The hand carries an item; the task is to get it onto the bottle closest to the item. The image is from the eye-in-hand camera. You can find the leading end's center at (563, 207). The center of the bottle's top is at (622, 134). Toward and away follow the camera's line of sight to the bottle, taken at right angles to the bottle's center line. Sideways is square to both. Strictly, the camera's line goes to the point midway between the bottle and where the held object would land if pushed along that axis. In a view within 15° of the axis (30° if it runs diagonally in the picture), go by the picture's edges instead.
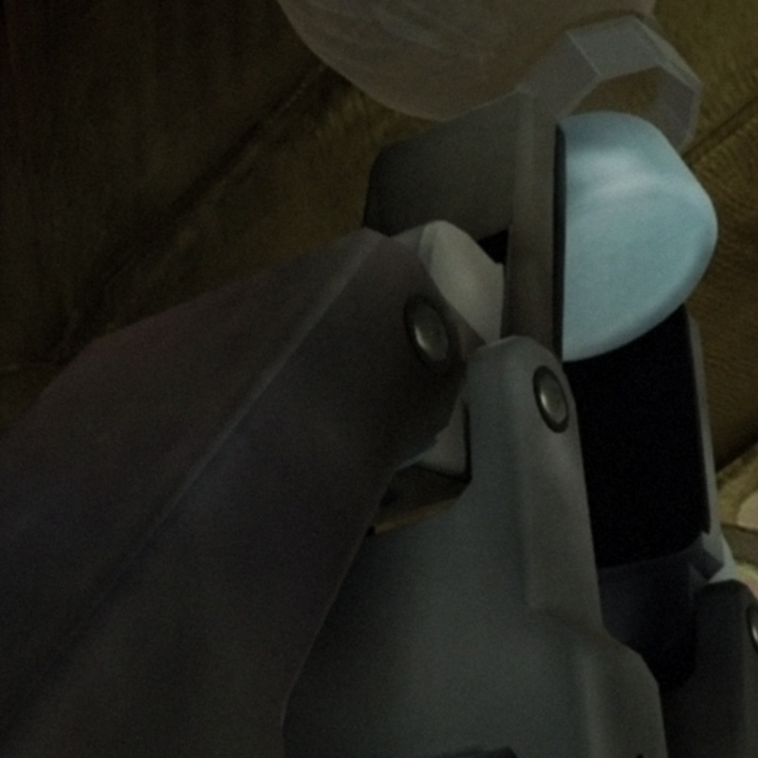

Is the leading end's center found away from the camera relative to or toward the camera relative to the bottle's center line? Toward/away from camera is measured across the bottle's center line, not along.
Toward
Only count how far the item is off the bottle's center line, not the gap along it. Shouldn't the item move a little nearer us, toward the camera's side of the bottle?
No
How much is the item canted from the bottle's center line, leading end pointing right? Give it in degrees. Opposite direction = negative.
+0.5
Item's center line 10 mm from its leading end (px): (598, 263)
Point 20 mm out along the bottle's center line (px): (697, 238)
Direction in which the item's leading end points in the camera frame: [-0.41, -0.69, 0.60]
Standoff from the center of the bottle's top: 9.1 mm
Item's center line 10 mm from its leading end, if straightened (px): (599, 263)
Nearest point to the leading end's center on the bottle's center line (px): (655, 179)
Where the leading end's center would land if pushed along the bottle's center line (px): (533, 160)
